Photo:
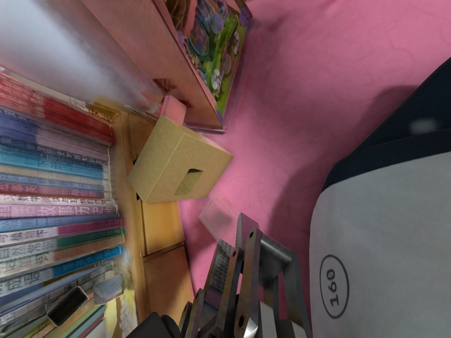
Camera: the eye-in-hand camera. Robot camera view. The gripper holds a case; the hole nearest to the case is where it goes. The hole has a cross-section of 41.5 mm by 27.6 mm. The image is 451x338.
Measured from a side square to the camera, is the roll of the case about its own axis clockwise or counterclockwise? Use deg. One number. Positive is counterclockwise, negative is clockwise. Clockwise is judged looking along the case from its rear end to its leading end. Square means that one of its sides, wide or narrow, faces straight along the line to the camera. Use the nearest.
34.4

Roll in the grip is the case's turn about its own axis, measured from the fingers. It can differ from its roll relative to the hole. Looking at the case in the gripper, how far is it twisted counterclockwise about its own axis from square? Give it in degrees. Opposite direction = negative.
1.3

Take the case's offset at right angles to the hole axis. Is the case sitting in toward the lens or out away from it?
out

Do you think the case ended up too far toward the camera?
No

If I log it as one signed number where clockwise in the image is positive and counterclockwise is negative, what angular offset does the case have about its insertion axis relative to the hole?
-6.4°
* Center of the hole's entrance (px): (189, 182)
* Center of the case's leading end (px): (209, 204)
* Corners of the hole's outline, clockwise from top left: (189, 167), (204, 170), (188, 194), (172, 195)
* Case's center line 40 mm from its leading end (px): (231, 228)
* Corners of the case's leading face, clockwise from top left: (211, 194), (222, 192), (208, 212), (196, 216)
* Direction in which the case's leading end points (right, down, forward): [-0.66, -0.61, 0.44]
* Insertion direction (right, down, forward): [-0.69, -0.56, 0.45]
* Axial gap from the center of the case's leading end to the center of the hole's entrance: 33.8 mm
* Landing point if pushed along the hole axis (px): (193, 187)
